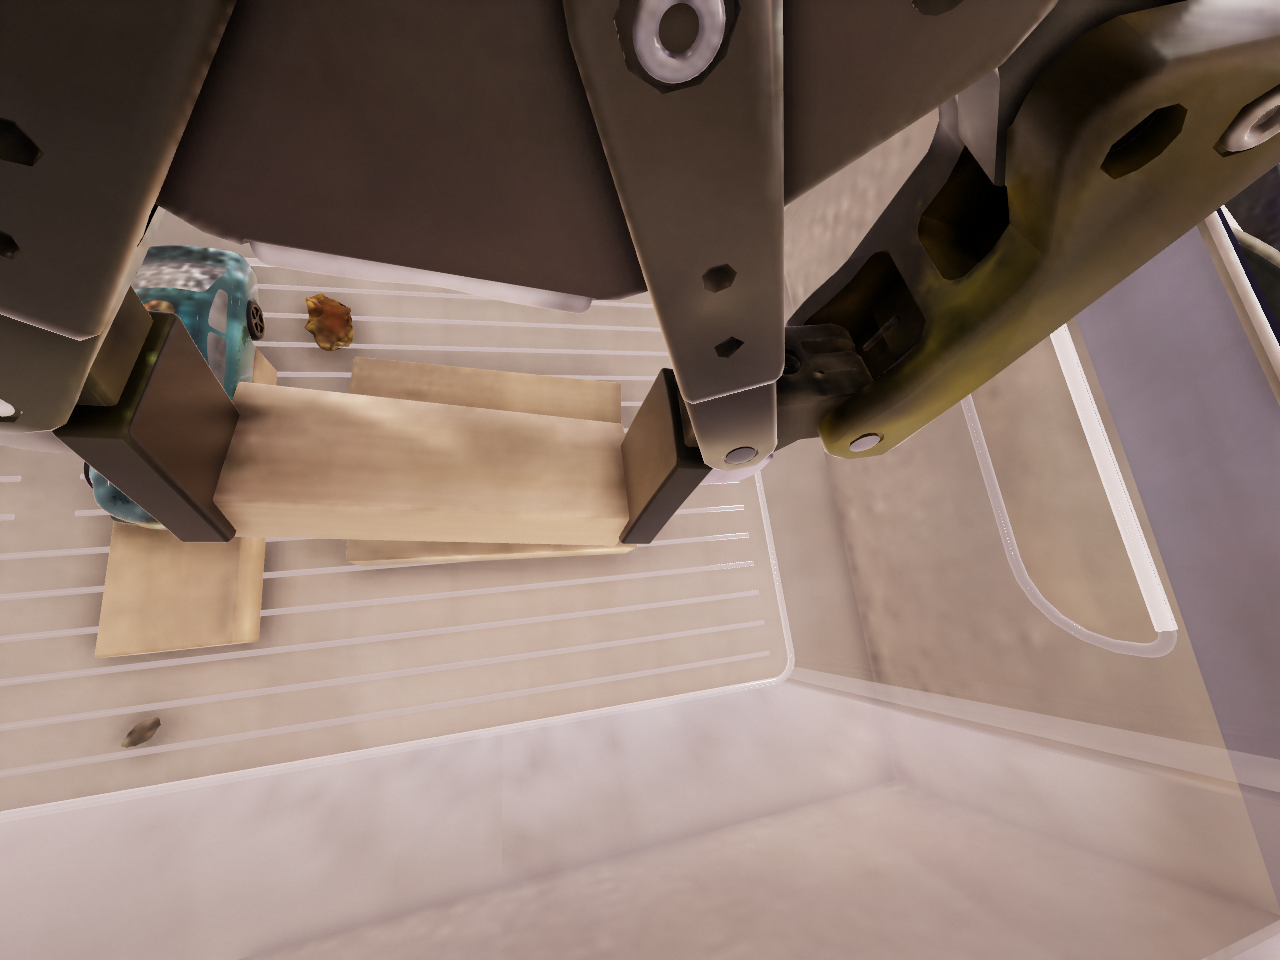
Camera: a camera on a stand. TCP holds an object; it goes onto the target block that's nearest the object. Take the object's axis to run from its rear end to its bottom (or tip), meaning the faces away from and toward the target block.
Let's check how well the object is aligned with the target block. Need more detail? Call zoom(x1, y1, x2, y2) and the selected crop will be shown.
zoom(260, 290, 890, 920)
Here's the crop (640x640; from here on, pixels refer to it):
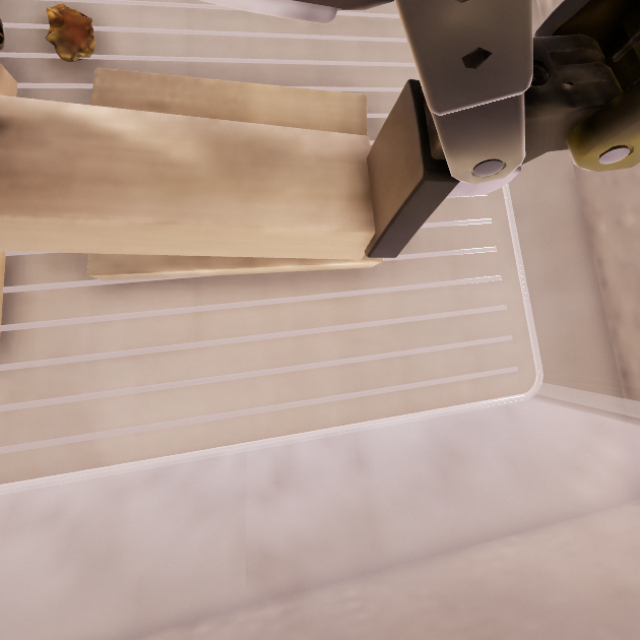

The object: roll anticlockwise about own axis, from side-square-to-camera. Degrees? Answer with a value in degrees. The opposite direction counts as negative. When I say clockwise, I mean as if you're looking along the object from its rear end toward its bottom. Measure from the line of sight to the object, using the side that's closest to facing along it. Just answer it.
-1

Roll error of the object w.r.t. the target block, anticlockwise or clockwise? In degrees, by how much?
Clockwise, 2°

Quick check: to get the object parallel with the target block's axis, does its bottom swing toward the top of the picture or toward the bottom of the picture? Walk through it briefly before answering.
Bottom at [191, 203]
10 mm back along its center line: [192, 179]
If it were straight, that would be at [185, 191]
The difference has a component of 13.1 px toward the top of the picture
At about 4.8 px/mm, that's 13.1 / 4.8 = 2.7 mm
Its rear end leans asin(2.7 / 10) = 16° that way, so its bottom points toward the bottom of the picture
Answer: Up

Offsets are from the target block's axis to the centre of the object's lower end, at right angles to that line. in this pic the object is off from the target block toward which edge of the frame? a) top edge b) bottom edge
b

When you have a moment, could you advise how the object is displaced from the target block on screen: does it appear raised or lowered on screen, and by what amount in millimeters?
Lowered, 1.4 mm

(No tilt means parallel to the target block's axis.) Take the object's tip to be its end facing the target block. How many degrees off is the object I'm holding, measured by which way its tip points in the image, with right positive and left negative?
-5°

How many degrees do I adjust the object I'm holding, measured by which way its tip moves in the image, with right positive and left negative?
5°

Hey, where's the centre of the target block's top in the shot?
[245, 222]

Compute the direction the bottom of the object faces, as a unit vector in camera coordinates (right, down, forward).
[-0.33, 0.50, 0.80]

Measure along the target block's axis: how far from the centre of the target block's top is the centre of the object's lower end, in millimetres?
Unclear when looking along the axis: roughly 23 to 38 mm. A side view would settle it.

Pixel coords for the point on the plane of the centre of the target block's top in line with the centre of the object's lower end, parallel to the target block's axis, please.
[201, 225]
